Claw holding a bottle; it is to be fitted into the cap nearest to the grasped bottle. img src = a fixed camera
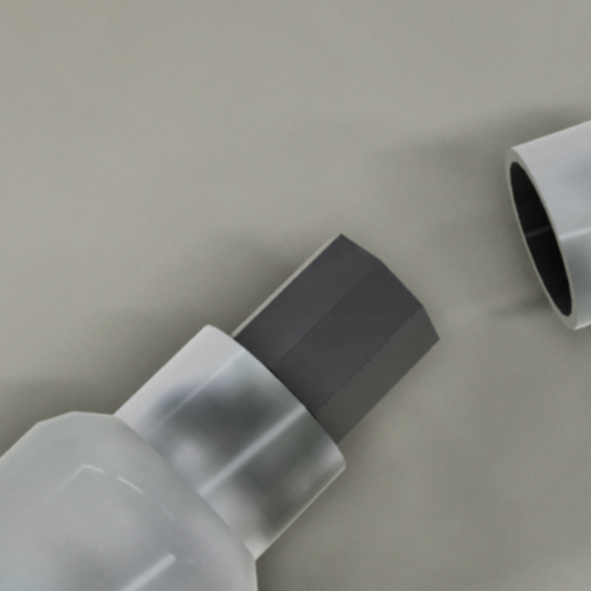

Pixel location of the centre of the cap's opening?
(540, 239)
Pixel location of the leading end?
(383, 288)
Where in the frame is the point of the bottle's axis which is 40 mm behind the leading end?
(157, 513)
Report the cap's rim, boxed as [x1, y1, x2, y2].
[509, 162, 571, 316]
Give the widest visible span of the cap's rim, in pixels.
163 px
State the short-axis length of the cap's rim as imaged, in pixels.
29 px
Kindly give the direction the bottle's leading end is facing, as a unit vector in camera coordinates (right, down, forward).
[0.69, -0.67, 0.26]
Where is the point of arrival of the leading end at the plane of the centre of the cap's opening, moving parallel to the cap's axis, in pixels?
(537, 234)
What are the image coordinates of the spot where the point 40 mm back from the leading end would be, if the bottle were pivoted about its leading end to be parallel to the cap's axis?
(87, 392)
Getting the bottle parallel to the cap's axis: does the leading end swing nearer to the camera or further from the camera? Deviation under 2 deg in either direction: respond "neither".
nearer
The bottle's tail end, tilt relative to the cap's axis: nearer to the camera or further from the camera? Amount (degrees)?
nearer, 11.3 deg
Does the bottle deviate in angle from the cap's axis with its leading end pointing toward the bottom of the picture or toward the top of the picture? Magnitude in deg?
up, 24.9 deg
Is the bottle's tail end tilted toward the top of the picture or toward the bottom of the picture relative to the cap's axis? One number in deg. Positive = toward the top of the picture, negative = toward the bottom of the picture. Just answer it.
-24.9
